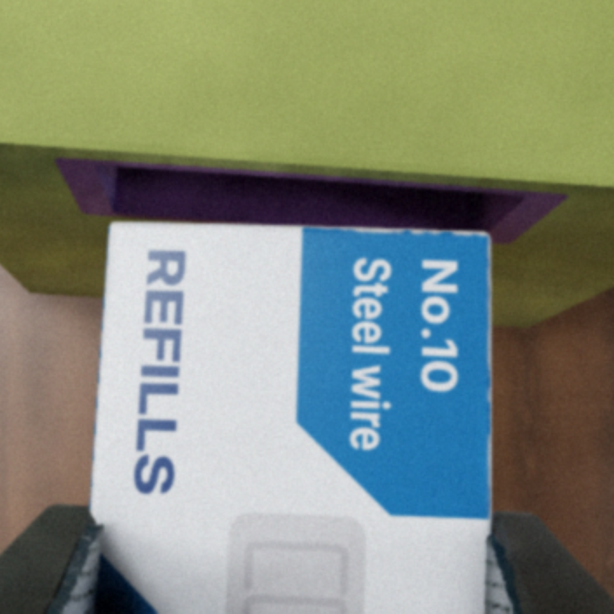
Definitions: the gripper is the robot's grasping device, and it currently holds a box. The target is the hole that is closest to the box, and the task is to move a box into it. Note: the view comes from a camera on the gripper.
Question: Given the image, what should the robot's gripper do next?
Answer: Twist the box 4° clockwise, as seen from its back end. Shift the box 4 mm farther from the camera. Then slide it straight in.
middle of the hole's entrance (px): (304, 204)
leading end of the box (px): (299, 241)
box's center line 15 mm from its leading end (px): (293, 424)
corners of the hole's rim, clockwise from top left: (93, 163), (529, 195), (480, 239), (113, 212)
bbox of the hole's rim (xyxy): [93, 163, 529, 239]
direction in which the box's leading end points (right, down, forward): [0.04, -0.97, 0.23]
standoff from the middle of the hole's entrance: 4 mm
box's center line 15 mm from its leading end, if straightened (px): (288, 424)
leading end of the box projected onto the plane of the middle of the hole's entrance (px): (302, 194)
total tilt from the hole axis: 2°
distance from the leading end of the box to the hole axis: 4 mm
